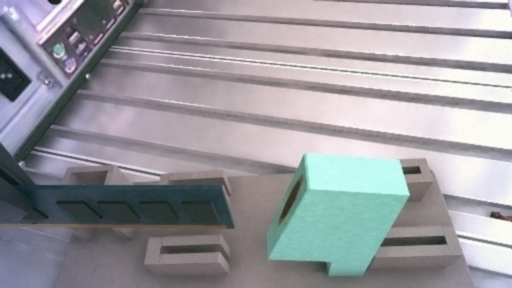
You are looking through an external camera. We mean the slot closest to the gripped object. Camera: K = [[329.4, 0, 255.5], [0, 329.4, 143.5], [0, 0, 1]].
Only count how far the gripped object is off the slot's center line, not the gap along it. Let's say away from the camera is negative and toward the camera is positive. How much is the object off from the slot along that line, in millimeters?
+6.6 mm

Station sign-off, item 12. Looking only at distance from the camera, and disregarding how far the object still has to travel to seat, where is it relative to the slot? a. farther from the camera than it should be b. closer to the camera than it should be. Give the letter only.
b

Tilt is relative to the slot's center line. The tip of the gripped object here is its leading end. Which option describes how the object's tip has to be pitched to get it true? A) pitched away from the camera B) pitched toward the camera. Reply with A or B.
A

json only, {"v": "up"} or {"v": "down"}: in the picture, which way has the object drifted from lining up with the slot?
{"v": "down"}

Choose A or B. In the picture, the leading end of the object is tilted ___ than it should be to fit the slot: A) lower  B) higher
B

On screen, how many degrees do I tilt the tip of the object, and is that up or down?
3°, down
